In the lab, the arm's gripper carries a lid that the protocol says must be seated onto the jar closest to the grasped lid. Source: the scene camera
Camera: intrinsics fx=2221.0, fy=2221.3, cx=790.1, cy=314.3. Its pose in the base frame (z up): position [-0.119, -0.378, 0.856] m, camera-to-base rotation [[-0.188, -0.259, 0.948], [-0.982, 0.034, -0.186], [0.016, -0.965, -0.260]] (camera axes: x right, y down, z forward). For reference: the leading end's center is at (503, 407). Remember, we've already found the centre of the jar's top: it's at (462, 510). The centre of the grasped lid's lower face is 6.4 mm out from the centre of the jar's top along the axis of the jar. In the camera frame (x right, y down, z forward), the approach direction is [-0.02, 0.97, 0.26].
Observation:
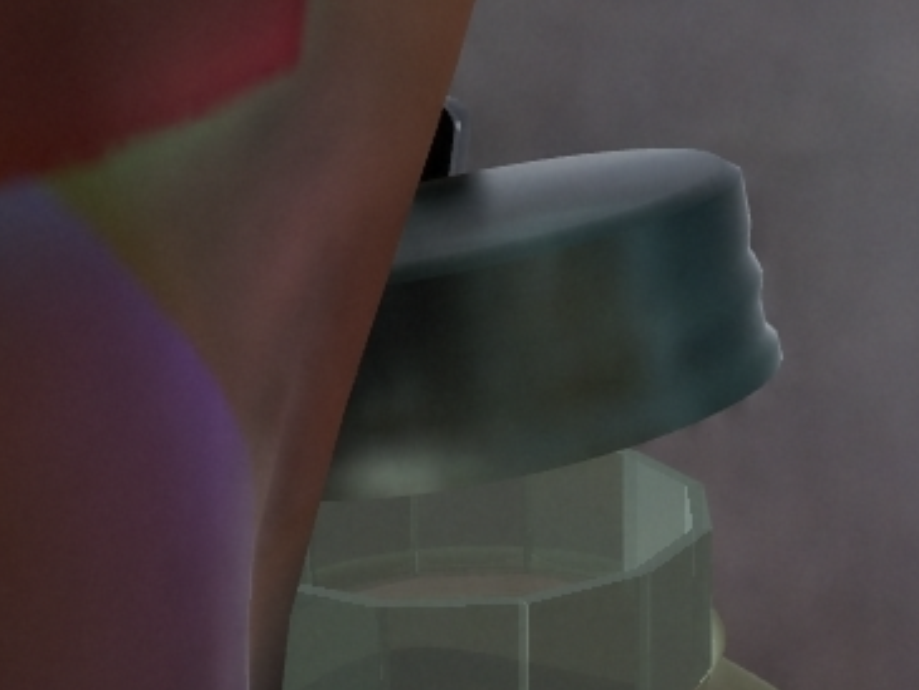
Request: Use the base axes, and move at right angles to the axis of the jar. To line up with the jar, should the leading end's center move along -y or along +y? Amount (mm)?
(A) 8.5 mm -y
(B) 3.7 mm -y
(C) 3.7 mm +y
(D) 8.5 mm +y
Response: C

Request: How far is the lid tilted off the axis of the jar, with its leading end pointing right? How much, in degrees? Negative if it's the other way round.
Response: 11

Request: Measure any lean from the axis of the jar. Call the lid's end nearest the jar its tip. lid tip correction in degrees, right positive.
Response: -11

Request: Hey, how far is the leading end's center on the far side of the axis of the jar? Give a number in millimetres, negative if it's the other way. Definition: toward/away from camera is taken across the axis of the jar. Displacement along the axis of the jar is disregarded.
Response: 5.8

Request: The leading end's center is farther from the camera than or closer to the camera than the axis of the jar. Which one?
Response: Farther

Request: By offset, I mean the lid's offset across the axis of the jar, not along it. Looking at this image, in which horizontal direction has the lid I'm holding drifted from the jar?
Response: To the right.

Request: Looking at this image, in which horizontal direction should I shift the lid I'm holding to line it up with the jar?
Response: To the left.

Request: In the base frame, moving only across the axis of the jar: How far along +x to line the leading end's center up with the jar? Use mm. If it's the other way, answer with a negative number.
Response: -5.7

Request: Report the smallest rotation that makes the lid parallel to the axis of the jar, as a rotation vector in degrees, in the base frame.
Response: [10, -4, 0]

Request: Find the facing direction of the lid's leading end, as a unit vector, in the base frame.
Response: [-0.07, -0.18, -0.98]

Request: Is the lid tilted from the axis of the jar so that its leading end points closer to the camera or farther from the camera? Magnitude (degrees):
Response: 4° closer

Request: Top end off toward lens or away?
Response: away

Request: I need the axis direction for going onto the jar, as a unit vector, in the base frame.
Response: [0.00, 0.00, -1.00]

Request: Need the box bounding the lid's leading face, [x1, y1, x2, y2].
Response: [221, 328, 780, 504]

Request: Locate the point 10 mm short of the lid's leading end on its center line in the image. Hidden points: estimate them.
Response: (477, 285)

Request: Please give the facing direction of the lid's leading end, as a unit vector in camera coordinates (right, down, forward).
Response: [0.17, 0.96, 0.22]

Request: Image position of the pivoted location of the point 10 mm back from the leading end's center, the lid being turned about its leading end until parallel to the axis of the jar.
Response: (501, 285)

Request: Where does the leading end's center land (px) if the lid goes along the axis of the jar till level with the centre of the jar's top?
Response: (505, 484)
